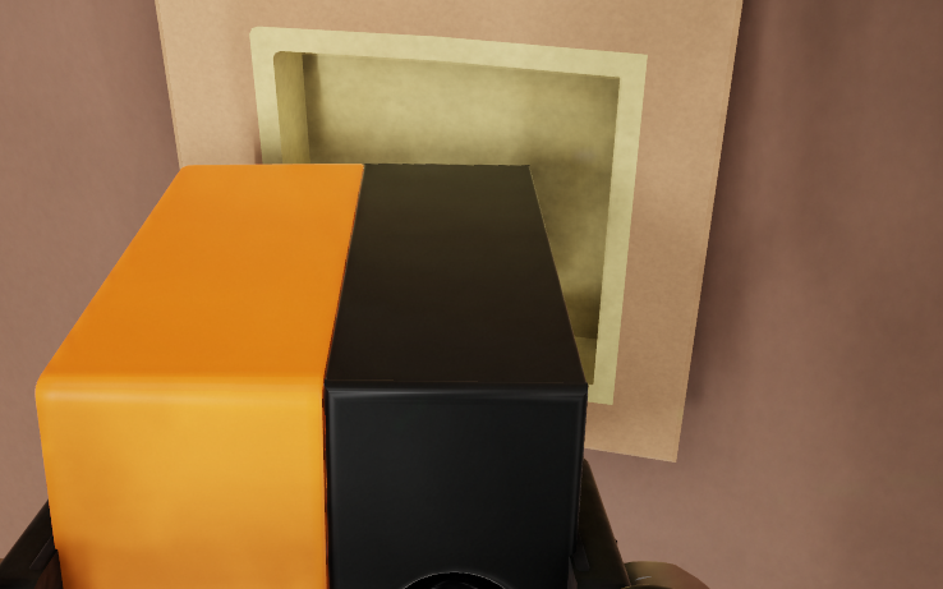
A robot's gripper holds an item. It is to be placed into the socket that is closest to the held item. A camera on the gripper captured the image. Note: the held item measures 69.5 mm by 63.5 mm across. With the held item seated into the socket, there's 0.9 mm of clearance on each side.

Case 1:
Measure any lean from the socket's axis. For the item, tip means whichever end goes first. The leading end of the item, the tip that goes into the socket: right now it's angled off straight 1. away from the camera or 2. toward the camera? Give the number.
1

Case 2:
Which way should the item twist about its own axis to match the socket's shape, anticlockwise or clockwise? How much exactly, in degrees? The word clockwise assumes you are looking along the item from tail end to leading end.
0°

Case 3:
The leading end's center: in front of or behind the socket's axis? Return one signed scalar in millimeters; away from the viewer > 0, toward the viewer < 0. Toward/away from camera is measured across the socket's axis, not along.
17

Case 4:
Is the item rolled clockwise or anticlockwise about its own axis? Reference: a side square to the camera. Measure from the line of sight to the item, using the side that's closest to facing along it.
anticlockwise

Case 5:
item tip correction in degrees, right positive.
8

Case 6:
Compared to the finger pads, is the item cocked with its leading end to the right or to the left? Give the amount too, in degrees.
0°
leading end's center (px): (358, 329)
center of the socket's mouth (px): (440, 225)
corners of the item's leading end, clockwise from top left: (183, 158), (529, 163), (513, 481), (205, 476)
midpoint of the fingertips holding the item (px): (337, 499)

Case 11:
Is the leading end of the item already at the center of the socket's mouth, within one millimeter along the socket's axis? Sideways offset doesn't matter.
no
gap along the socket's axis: 19 mm
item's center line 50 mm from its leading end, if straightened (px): (265, 525)
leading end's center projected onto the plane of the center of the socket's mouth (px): (383, 274)
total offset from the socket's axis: 19 mm
